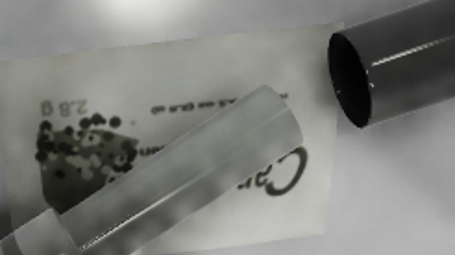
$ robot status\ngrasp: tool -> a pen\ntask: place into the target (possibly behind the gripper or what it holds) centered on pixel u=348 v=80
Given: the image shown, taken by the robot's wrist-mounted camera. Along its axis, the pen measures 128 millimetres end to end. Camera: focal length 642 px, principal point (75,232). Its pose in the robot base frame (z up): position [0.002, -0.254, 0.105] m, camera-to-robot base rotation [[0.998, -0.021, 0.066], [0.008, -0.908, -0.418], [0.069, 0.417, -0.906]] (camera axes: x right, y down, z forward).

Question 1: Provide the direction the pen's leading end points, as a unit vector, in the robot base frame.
[0.84, 0.53, -0.11]

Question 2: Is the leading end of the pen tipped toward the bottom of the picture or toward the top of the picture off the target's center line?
up

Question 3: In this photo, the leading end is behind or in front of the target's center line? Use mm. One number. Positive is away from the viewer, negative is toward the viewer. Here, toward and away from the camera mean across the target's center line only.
1.9

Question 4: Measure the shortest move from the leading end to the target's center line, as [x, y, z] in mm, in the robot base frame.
[-0.8, 2.0, 1.2]

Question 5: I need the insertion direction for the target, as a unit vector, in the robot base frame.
[0.94, 0.34, 0.04]

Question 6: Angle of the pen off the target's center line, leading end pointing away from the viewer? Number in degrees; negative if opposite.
4.1

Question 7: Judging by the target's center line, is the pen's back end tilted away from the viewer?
no

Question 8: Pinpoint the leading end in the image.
(280,115)

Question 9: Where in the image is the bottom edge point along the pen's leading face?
(299,146)

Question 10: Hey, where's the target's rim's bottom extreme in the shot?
(362,127)

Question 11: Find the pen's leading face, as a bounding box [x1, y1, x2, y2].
[259, 84, 302, 145]

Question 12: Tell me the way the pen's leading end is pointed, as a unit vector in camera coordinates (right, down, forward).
[0.84, -0.54, -0.07]

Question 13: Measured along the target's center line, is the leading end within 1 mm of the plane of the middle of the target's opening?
no

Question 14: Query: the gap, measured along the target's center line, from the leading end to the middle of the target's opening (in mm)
10.0

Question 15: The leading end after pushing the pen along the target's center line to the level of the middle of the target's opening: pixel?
(347,92)

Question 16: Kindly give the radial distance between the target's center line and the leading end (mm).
2.5
